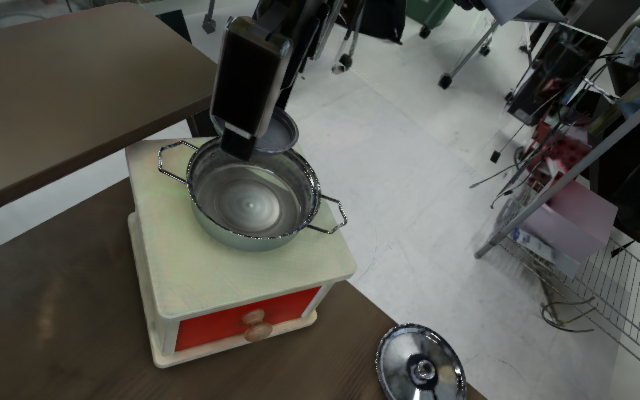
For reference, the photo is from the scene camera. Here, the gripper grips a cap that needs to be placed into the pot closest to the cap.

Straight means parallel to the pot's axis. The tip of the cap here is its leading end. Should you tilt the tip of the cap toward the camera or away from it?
away
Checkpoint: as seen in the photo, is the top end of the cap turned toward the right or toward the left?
right
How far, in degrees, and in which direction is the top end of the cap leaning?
2° to the right
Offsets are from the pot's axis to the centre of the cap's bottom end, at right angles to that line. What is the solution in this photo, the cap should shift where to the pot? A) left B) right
B
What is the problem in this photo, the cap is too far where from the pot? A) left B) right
A
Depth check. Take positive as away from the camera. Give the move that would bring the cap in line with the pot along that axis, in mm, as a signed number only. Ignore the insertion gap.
-30
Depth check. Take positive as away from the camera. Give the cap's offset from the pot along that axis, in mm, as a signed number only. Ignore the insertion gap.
+30
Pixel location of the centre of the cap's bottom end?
(252, 130)
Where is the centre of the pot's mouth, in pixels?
(257, 181)
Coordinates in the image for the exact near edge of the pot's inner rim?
(242, 233)
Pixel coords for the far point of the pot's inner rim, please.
(269, 138)
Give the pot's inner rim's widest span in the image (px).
133
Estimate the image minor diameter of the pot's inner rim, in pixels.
98
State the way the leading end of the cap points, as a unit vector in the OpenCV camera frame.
[-0.37, 0.69, 0.63]
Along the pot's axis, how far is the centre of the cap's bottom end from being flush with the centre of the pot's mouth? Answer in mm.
19 mm
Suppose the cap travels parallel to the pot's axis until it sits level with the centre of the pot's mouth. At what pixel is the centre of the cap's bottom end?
(247, 148)
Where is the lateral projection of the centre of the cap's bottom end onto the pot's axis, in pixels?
(262, 164)
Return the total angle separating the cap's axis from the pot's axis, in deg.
8
